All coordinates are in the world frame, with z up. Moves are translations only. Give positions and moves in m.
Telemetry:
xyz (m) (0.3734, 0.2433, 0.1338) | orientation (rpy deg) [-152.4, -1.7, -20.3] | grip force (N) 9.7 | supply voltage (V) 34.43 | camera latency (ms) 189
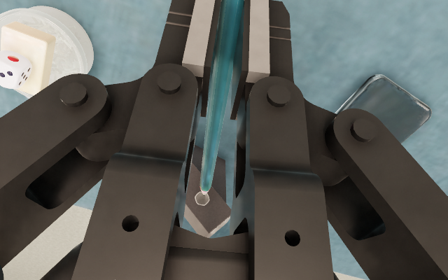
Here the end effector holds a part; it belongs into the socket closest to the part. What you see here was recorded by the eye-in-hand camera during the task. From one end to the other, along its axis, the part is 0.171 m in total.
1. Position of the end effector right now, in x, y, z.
(0.3734, 0.2433, 0.1338)

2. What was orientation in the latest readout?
[-152.4, -1.7, -20.3]
